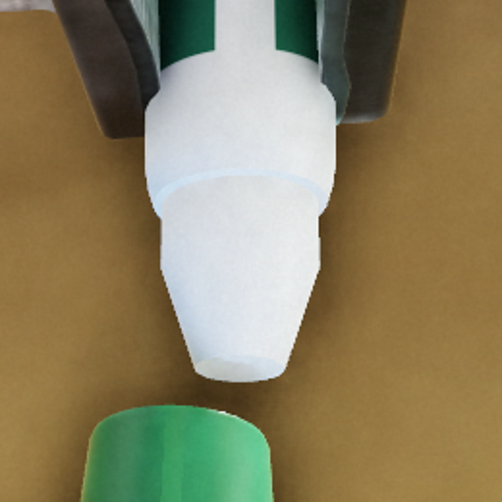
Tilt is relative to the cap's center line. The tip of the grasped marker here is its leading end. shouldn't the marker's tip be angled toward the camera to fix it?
yes
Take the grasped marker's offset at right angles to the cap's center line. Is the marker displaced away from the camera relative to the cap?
No
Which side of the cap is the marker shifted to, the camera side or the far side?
The camera side, 3.0 mm.
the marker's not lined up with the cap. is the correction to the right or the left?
to the left
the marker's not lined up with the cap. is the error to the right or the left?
to the right
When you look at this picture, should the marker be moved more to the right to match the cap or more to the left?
left
